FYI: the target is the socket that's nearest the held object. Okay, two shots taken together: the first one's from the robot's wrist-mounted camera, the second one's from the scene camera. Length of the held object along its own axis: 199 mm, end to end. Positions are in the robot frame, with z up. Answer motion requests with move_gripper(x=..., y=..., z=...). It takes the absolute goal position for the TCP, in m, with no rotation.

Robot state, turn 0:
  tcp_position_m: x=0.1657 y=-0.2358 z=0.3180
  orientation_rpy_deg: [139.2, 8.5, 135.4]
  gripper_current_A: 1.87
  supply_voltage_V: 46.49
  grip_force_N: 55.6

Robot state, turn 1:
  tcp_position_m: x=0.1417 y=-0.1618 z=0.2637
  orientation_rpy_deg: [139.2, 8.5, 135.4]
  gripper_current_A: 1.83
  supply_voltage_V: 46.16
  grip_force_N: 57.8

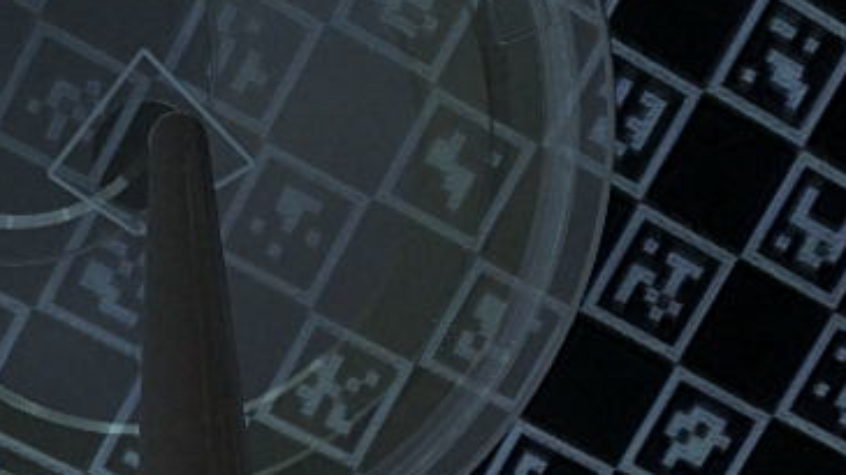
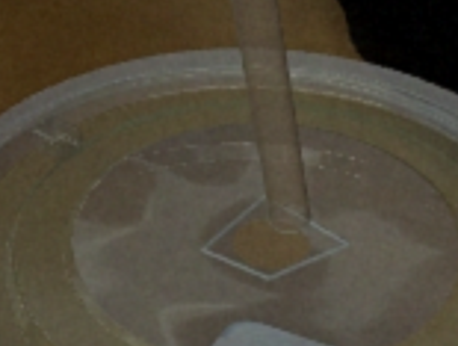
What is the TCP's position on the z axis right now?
0.2637
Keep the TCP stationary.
move_gripper(x=0.1417, y=-0.1618, z=0.2637)
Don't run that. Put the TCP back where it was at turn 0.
move_gripper(x=0.1657, y=-0.2358, z=0.3180)
